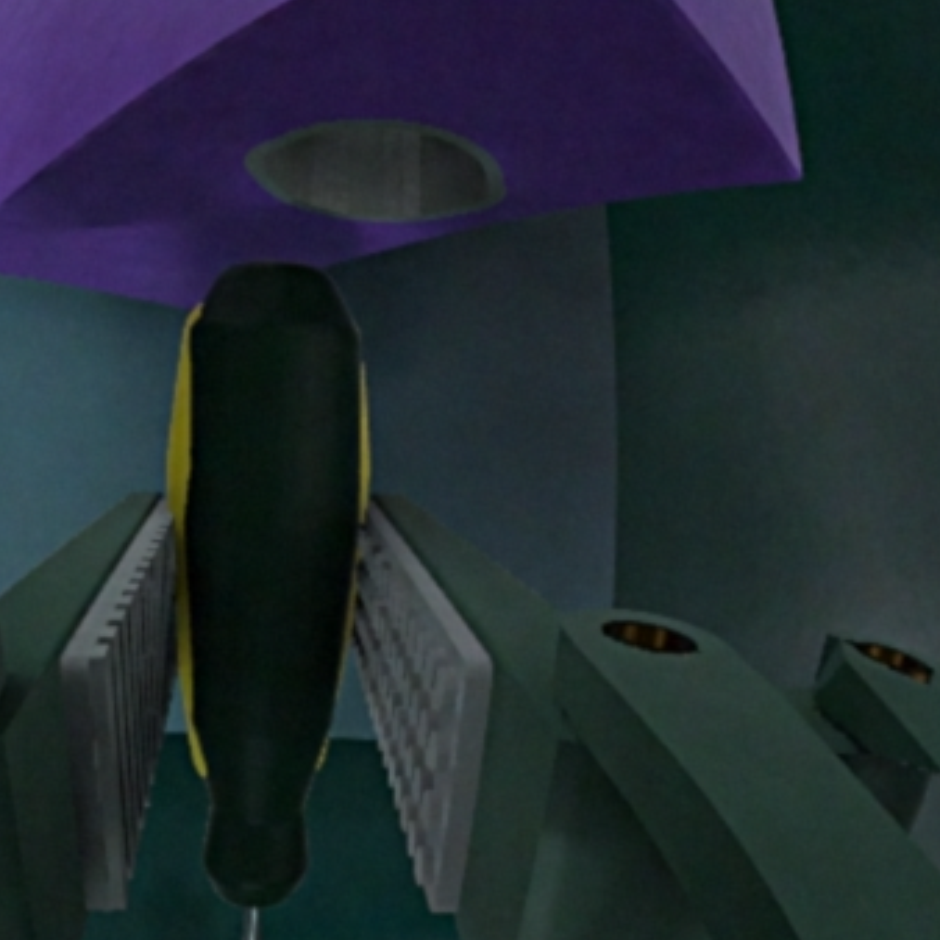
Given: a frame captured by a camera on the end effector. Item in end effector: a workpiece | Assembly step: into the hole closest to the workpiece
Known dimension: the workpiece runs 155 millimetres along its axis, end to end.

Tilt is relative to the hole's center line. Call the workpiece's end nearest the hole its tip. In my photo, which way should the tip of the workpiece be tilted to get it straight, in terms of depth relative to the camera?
Away from the camera
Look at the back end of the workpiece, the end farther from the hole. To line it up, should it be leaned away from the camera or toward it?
Toward it
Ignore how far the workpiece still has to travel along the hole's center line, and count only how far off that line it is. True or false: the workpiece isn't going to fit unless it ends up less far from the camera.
True
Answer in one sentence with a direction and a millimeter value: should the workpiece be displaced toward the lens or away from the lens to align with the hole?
It should be displaced 6 mm toward the lens.
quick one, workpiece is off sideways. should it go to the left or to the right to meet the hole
to the right
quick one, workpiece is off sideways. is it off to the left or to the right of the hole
to the left
